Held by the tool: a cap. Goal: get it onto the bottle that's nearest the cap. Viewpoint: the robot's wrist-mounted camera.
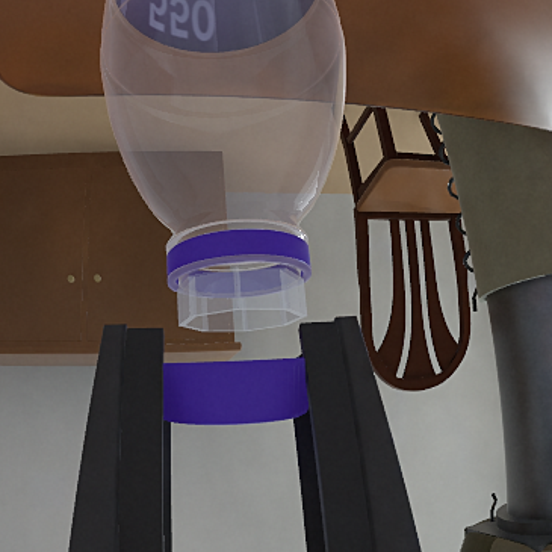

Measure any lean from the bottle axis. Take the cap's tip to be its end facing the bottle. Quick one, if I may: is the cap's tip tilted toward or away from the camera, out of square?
Toward
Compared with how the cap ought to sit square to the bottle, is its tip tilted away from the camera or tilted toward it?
Toward it
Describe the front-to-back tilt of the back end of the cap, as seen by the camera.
Leaning away from the camera
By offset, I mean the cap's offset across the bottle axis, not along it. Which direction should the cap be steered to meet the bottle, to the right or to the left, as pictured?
It should be steered to the right.
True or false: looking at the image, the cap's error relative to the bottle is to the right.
False
